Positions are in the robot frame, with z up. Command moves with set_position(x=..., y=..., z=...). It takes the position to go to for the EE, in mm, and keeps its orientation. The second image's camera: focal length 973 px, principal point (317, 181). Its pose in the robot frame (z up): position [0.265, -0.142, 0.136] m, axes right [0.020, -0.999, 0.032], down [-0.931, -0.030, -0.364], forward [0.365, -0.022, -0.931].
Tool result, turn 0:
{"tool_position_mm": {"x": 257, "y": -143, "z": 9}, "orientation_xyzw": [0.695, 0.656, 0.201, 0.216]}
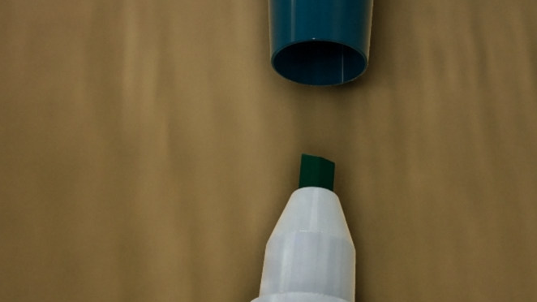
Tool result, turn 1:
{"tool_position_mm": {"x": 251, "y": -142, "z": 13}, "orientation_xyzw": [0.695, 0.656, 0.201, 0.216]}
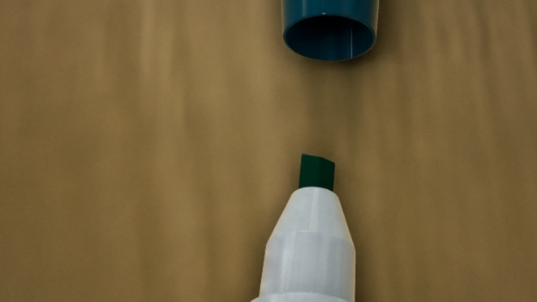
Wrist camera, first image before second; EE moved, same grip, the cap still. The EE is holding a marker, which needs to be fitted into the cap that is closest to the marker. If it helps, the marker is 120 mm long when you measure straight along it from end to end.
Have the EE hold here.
set_position(x=251, y=-142, z=13)

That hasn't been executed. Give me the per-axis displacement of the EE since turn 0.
{"x": -6, "y": 1, "z": 4}
